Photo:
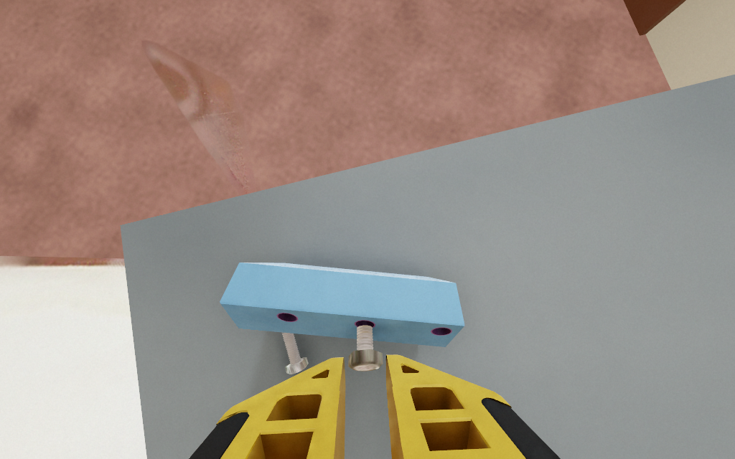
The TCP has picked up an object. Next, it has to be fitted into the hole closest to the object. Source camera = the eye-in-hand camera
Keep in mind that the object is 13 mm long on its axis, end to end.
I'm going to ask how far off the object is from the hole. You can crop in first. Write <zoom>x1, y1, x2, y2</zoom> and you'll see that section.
<zoom>320, 290, 420, 390</zoom>
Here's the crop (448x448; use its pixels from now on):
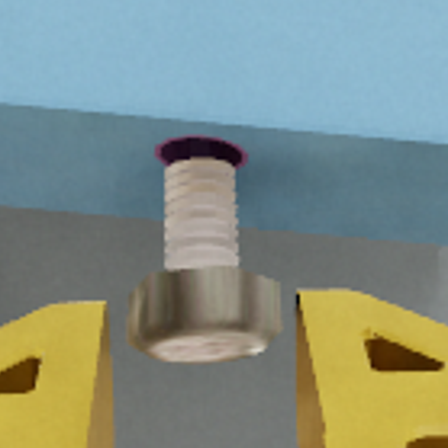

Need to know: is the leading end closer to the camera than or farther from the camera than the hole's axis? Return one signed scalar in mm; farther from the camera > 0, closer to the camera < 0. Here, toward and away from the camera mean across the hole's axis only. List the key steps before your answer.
Leading end at (199, 172), hole at (201, 155)
Gap along the axis ≈ 0.4 mm
Pushed straight in, it lands at (199, 167)
Its miss has a component of 12.2 px farther from the camera
Scale that way ≈ 4.95 px/mm
Offset = 12.2 / 4.95 = 2.5 mm
Answer: 2.5

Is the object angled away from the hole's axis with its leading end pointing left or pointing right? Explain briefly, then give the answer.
Leading end at (199, 172)
10 mm back along its center line: (203, 303)
If it were straight, that would be at (190, 302)
The difference has a component of 12.2 px right
At about 13.15 px/mm, that's 12.2 / 13.15 = 0.9 mm
Its rear end leans asin(0.9 / 10) = 5° that way, so its leading end points left
Answer: Left

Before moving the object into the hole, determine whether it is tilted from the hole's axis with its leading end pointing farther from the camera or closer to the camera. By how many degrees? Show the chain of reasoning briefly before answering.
Leading end at (199, 172)
10 mm back along its center line: (203, 303)
If it were straight, that would be at (190, 302)
The difference has a component of 0.2 px farther from the camera
At about 4.11 px/mm, that's 0.2 / 4.11 = 0.0 mm
Its rear end leans asin(0.0 / 10) = 0° that way
Answer: 0°

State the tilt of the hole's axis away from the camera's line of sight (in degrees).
67

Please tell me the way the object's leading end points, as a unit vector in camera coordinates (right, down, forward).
[-0.03, -0.73, 0.68]

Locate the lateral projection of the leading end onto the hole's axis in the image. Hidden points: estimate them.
(200, 160)
